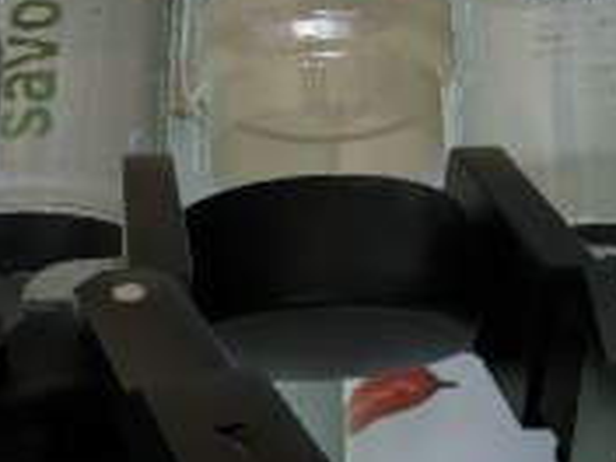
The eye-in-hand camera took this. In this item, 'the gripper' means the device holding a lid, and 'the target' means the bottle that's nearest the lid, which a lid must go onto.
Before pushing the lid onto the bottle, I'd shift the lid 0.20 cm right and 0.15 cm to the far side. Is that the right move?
No. Swing the lid's back end 3.8° left, pivoting on its leading end. Then make that move, and guide it straight on.
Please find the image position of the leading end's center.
(311, 230)
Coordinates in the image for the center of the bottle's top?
(325, 167)
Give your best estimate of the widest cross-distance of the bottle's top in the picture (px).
270 px
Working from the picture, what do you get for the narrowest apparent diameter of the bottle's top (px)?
107 px
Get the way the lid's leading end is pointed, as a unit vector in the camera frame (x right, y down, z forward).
[0.00, -0.92, 0.40]
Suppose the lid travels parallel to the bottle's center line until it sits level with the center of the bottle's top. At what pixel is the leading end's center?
(310, 163)
